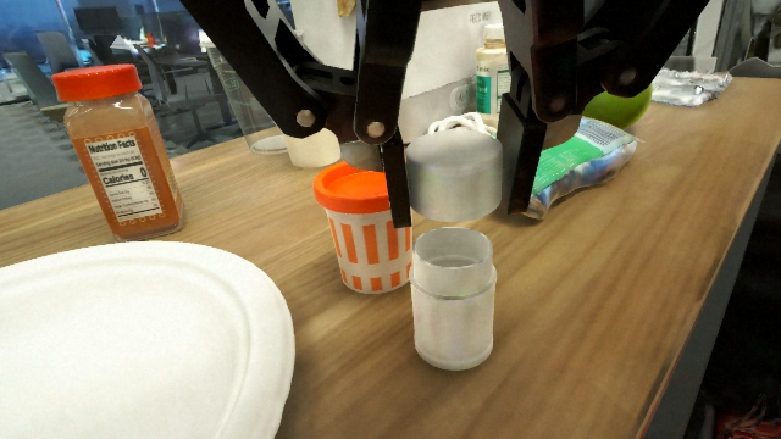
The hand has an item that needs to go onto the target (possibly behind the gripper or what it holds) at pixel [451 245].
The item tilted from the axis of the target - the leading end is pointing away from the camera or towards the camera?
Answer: away

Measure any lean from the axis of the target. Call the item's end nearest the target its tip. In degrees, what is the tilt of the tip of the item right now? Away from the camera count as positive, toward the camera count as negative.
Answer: +4.4°
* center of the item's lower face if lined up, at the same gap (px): [450, 201]
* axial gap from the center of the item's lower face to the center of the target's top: 18.1 mm
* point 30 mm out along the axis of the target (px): [449, 170]

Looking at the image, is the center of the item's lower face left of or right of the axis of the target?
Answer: right

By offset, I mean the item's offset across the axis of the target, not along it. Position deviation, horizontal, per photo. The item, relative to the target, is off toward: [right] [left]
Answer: Right
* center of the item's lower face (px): [454, 197]

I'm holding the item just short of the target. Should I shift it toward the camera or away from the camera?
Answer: I should shift it toward the camera.

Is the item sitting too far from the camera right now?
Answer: Yes
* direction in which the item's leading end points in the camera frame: [0.10, 0.84, 0.53]
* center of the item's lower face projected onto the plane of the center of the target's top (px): [455, 241]
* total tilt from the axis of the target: 4.4°
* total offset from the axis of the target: 3.5 mm
